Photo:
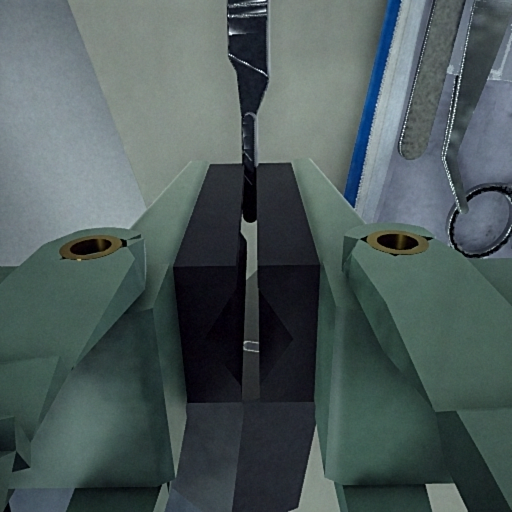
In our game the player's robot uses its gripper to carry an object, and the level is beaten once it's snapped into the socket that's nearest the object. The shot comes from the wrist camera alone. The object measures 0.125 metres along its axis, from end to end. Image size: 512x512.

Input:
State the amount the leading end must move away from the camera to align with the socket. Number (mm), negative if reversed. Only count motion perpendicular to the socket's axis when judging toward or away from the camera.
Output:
2.9
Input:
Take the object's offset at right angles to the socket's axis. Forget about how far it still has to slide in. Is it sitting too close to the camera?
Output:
Yes
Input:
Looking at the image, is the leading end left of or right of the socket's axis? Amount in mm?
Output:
4.2 mm left
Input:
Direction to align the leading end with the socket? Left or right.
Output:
right
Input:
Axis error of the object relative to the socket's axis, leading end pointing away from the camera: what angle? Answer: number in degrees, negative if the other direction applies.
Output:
-14.7
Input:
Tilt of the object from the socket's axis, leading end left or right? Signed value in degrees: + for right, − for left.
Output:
7.1
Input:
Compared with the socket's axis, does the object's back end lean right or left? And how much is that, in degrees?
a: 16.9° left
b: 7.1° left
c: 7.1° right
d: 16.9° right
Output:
b
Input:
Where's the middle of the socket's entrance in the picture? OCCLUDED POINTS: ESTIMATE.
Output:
(254, 346)
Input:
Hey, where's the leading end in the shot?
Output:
(250, 222)
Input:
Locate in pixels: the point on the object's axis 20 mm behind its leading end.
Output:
(249, 127)
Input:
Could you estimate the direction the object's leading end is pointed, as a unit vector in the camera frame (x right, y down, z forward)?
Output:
[0.01, 0.98, 0.18]
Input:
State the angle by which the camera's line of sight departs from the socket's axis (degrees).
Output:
53.9
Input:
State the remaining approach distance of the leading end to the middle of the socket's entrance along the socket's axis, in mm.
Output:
34.4 mm
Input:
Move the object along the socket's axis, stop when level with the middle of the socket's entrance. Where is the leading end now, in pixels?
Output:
(237, 351)
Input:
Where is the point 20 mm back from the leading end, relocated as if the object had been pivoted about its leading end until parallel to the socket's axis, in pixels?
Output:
(260, 129)
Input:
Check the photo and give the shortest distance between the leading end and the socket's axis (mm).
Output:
5.1
